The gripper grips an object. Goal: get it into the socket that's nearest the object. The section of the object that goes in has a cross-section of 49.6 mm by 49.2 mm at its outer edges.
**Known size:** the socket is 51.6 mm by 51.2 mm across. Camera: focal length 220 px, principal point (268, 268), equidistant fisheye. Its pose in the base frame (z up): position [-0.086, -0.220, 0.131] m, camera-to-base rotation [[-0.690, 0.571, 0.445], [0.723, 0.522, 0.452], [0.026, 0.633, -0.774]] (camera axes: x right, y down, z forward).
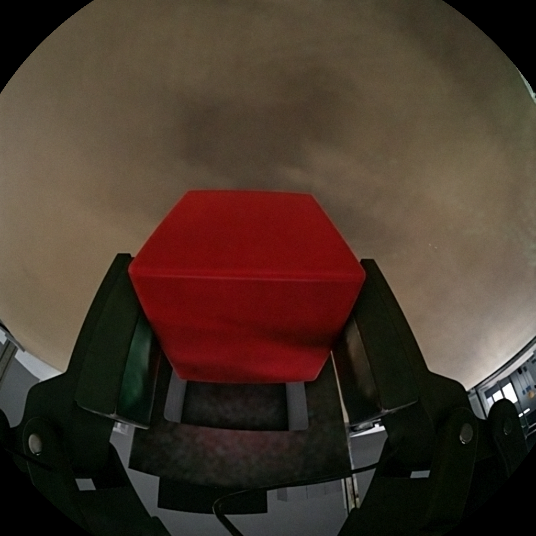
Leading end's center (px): (246, 330)
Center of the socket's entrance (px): (239, 366)
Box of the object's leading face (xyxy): [178, 289, 316, 381]
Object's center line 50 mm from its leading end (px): (248, 214)
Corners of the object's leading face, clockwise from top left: (198, 289), (296, 290), (316, 381), (178, 381)
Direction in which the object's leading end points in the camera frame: [-0.07, 0.80, 0.60]
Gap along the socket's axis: 4.9 mm
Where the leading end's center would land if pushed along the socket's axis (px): (246, 336)
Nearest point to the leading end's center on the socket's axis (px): (239, 360)
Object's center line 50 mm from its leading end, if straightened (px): (263, 219)
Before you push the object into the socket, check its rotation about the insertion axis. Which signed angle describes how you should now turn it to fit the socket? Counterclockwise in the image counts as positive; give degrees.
-2°
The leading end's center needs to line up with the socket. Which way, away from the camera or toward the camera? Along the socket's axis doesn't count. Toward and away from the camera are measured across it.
Toward
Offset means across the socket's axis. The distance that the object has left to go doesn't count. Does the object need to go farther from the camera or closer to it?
Closer to the camera, by 14.5 mm.
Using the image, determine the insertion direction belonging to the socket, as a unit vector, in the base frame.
[0.82, 0.57, 0.00]
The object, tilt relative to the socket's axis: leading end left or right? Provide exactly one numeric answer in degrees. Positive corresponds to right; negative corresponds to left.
5
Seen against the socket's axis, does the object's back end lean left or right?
Left
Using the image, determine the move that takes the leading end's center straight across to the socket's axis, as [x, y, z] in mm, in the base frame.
[1.3, -1.9, 14.3]
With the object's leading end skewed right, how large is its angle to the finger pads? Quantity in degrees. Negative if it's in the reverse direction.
0
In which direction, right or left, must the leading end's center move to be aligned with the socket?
Left
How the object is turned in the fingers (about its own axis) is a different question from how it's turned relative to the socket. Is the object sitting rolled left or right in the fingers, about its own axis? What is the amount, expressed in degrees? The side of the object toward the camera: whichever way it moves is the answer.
Left, 1°
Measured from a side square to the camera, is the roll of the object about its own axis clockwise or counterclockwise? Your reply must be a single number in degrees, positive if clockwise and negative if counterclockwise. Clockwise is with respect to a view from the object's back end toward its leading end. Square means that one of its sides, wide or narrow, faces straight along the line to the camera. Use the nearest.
1
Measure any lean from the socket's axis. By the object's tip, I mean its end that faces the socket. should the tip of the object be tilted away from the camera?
yes
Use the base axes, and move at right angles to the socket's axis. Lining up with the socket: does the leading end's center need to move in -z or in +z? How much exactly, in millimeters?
+z, 14.3 mm
